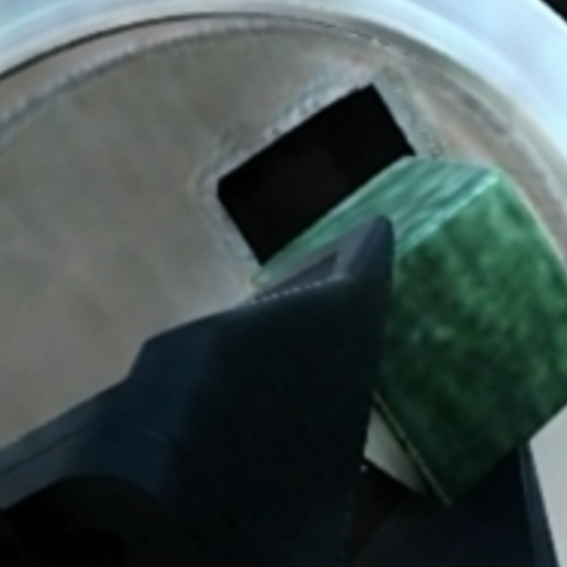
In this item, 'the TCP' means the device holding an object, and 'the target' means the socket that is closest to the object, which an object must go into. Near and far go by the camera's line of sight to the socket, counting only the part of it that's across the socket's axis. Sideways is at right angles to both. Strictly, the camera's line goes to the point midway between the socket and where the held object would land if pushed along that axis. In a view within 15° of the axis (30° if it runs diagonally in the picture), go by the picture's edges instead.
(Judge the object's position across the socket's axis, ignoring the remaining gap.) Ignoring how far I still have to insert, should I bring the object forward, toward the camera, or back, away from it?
I should bring it back.
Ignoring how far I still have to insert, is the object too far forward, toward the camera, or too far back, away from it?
It's too far forward.
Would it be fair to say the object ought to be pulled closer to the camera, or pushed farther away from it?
pushed
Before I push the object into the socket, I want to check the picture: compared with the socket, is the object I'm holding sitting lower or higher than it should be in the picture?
lower
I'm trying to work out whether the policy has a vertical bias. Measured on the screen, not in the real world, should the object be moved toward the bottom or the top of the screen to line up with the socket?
Top
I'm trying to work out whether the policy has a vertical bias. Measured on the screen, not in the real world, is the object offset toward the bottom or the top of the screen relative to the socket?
Bottom
